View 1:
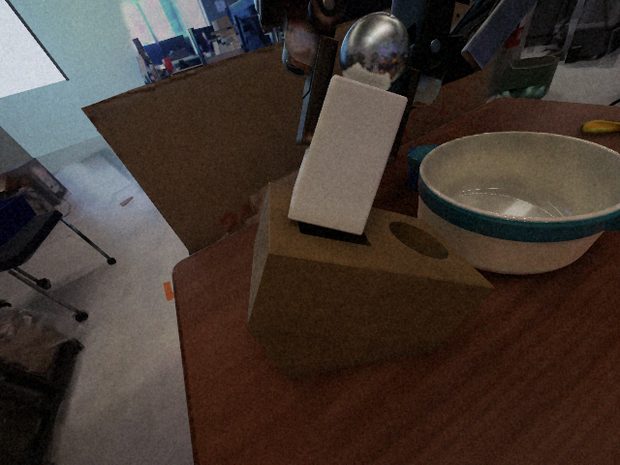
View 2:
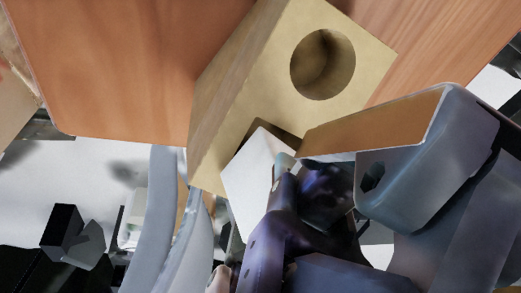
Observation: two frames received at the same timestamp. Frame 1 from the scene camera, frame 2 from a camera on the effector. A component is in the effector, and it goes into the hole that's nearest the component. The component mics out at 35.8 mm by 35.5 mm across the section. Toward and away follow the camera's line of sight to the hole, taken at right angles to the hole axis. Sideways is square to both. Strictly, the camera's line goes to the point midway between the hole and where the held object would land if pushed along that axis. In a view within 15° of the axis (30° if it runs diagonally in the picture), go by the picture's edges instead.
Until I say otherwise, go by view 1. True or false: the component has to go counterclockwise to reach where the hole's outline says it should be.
True.
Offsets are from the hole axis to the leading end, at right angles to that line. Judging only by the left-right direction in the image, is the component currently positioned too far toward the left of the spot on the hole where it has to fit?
Yes
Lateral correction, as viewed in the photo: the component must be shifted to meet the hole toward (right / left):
Right
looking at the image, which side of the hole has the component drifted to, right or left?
left
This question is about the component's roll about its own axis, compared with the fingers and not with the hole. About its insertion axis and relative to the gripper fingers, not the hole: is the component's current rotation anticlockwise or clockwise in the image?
clockwise
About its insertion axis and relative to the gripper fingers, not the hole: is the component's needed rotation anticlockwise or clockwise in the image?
anticlockwise
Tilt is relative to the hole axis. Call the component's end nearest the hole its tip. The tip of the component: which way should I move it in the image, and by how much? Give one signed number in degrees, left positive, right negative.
3°
